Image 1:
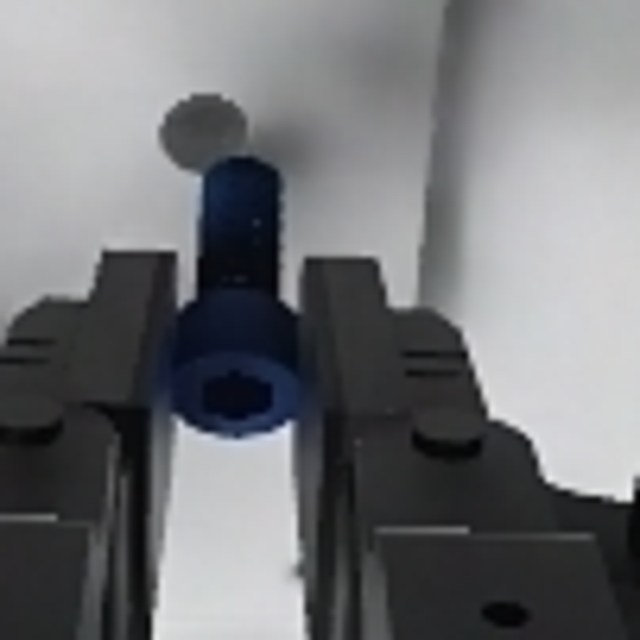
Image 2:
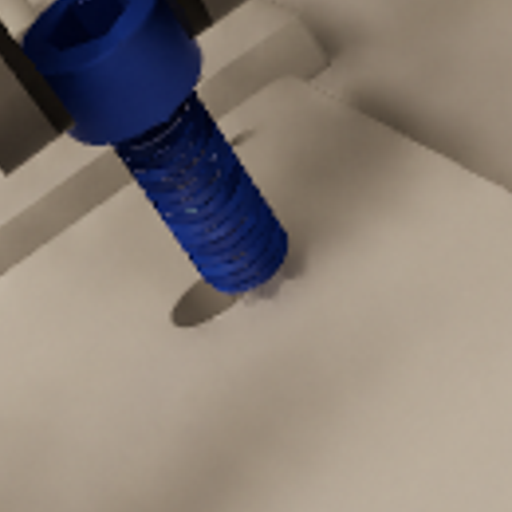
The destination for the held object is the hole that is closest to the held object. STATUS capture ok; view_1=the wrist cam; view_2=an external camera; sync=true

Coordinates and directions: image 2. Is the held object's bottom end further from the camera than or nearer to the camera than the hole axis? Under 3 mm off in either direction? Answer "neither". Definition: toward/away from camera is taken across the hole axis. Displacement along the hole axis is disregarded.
nearer

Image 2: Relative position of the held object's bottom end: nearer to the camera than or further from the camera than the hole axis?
nearer

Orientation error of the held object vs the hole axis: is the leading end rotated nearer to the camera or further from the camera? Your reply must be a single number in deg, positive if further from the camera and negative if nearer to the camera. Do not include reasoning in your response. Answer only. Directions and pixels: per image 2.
14.6

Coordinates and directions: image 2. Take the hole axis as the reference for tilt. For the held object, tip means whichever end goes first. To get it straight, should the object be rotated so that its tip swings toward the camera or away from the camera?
Toward the camera
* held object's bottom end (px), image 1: (241, 181)
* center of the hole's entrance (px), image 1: (205, 135)
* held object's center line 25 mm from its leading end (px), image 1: (236, 370)
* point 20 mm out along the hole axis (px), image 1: (202, 237)
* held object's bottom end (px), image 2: (246, 258)
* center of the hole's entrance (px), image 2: (214, 291)
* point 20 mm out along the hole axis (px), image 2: (92, 114)
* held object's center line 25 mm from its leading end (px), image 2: (106, 48)
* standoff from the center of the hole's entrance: 2.4 mm
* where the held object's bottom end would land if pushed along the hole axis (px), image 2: (261, 279)
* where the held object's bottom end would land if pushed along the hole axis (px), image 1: (241, 170)

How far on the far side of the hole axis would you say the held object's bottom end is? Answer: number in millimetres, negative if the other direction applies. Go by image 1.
4.1

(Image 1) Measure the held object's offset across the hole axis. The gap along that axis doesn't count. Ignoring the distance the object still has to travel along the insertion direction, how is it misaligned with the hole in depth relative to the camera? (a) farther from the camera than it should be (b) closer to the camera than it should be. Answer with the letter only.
a

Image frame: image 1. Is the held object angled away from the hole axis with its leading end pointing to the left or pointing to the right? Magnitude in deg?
right, 1.1°

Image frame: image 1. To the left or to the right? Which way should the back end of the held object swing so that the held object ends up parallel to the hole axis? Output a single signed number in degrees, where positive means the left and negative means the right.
-1.1
